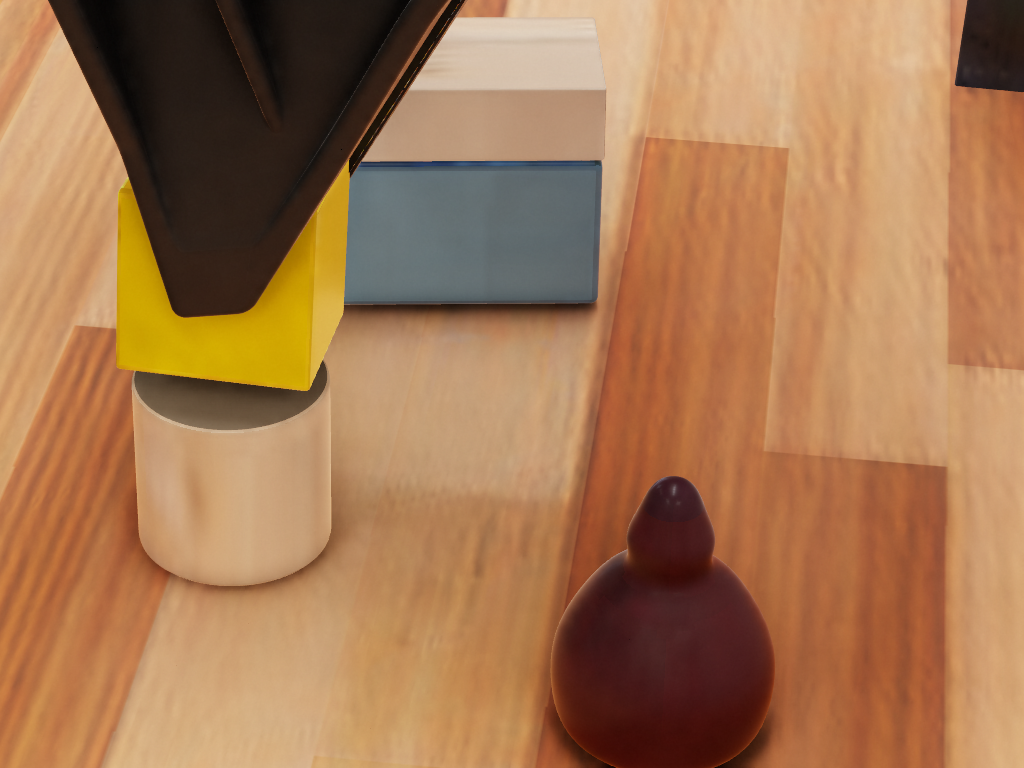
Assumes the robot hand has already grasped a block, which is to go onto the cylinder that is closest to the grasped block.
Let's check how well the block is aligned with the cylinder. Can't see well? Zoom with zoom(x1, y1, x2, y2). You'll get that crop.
zoom(100, 200, 450, 550)
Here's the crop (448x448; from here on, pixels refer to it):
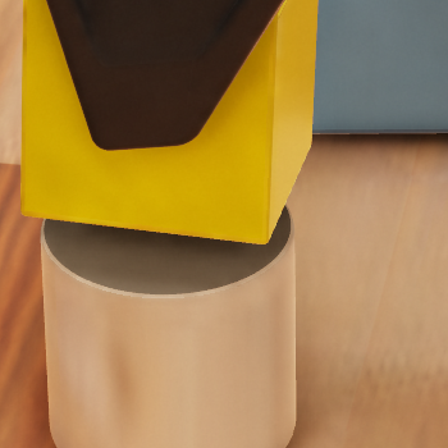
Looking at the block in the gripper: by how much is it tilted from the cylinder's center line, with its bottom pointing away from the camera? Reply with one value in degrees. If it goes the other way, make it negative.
-6
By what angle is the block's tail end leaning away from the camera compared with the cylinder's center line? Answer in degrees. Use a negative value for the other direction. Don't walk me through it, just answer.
6
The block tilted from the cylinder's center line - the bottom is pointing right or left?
left
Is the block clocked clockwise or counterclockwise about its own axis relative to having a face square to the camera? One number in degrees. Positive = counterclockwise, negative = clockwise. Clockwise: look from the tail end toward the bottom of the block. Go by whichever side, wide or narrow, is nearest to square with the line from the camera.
-12
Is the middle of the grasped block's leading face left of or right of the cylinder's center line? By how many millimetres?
right, 0.3 mm
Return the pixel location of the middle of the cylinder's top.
(167, 225)
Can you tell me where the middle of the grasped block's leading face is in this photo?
(169, 181)
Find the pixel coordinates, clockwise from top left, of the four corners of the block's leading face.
(76, 117), (312, 145), (267, 248), (19, 218)
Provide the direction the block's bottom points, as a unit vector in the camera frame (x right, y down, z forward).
[-0.07, 0.89, 0.45]
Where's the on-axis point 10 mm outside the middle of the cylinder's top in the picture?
(165, 154)
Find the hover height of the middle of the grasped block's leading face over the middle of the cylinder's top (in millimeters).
6.5 mm
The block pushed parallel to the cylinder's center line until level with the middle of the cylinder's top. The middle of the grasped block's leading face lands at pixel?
(170, 227)
